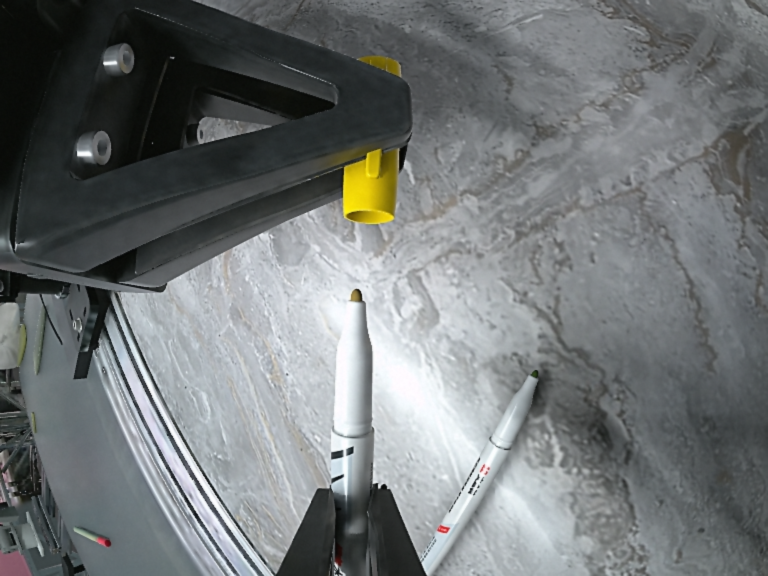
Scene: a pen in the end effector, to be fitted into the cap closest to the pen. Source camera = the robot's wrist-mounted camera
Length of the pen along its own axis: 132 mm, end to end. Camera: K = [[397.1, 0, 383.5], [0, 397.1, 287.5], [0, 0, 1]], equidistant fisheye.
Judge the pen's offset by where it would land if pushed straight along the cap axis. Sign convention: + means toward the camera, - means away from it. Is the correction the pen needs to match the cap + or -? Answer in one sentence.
The correction is +.

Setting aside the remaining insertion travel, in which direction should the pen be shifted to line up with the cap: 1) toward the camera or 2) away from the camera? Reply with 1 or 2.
1

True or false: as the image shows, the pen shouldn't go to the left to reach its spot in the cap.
True

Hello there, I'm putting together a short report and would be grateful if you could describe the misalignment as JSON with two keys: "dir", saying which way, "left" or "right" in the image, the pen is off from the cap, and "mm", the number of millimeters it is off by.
{"dir": "left", "mm": 2.0}

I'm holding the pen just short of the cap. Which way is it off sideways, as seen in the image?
Left.

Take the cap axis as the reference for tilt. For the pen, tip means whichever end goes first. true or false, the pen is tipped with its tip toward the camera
true

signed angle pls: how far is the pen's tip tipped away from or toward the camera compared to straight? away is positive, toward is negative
-9°

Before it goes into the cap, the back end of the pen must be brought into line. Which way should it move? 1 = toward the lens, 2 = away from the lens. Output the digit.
1
